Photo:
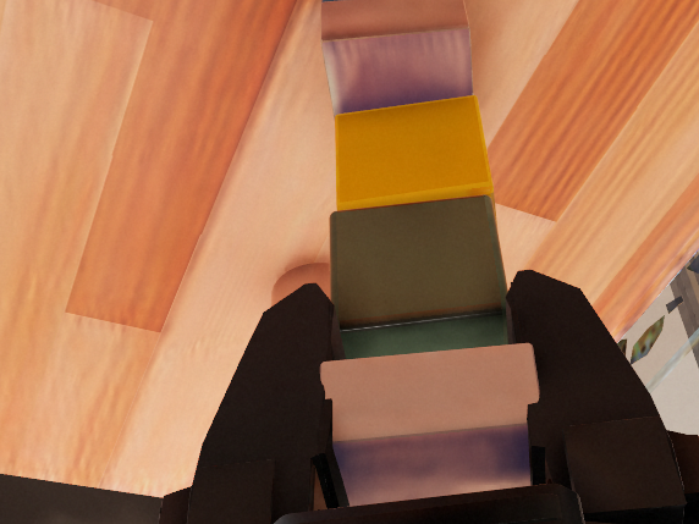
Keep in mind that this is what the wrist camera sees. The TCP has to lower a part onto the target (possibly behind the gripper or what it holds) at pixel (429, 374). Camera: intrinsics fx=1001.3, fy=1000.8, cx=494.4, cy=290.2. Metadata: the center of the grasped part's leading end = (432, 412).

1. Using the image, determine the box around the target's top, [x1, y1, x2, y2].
[329, 307, 516, 434]
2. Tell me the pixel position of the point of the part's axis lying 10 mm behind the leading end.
(437, 467)
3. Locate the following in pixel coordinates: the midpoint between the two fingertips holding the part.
(426, 327)
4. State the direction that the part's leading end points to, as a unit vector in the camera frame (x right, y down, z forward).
[-0.10, -0.71, 0.69]
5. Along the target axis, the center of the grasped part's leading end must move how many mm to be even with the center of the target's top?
18.8 mm
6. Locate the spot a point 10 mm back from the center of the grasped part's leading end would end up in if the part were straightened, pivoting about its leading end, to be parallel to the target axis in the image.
(438, 468)
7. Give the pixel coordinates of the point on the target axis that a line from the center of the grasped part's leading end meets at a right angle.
(438, 465)
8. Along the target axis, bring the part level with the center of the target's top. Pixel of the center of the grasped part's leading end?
(423, 319)
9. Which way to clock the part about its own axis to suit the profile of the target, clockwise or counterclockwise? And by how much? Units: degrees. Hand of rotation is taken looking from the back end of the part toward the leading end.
1 degree counterclockwise
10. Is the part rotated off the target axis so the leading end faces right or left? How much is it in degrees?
1 degree right
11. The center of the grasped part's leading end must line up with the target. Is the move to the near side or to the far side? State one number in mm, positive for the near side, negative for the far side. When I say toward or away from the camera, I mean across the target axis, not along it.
-14.3
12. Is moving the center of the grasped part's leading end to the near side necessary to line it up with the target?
no
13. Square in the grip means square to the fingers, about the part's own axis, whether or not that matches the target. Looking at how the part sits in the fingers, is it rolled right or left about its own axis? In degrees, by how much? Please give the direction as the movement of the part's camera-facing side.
1 degree right
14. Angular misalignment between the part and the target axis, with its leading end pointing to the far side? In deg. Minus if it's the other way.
1
